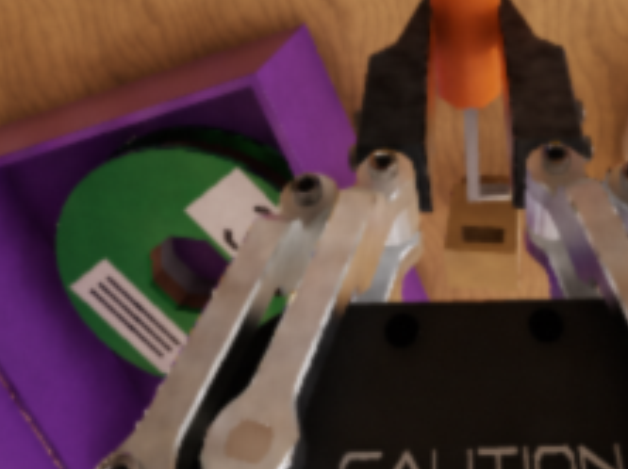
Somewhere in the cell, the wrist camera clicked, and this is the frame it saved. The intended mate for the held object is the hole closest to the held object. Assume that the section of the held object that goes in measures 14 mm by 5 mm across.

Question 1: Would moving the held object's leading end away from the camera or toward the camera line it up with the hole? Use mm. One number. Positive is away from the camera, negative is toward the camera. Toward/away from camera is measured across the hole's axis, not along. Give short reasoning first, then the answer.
Leading end at [488, 194], hole at [482, 234]
Gap along the axis ≈ 25.7 mm
Pushed straight in, it lands at [490, 241]
Its miss has a component of 7.6 px toward the camera
Scale that way ≈ 2.52 px/mm
Offset = 7.6 / 2.52 = 3.0 mm
Final answer: 3.0
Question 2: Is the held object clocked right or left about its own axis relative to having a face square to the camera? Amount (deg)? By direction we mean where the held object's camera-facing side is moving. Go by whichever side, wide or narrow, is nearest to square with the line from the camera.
3° right
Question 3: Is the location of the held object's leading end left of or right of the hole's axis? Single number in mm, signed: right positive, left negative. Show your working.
Leading end at [488, 194], hole at [482, 234]
Gap along the axis ≈ 25.7 mm
Pushed straight in, it lands at [490, 241]
Its miss has a component of 7.9 px right
Scale that way ≈ 2.88 px/mm
Offset = 7.9 / 2.88 = 2.7 mm
Final answer: 2.7
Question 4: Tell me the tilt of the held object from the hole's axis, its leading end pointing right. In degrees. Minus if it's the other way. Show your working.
Leading end at [488, 194]
50 mm back along its center line: [486, 85]
If it were straight, that would be at [484, 80]
The difference has a component of 2.2 px right
At about 3.6 px/mm, that's 2.2 / 3.6 = 0.6 mm
Its tail end leans asin(0.6 / 50) = 1° that way, so its leading end points left
Final answer: -1
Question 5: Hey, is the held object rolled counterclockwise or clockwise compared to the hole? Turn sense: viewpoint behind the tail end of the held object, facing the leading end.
Counterclockwise
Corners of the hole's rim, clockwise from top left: [461, 225], [505, 227], [504, 244], [459, 241]
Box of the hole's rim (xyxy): [459, 225, 505, 244]
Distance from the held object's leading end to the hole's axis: 4.1 mm
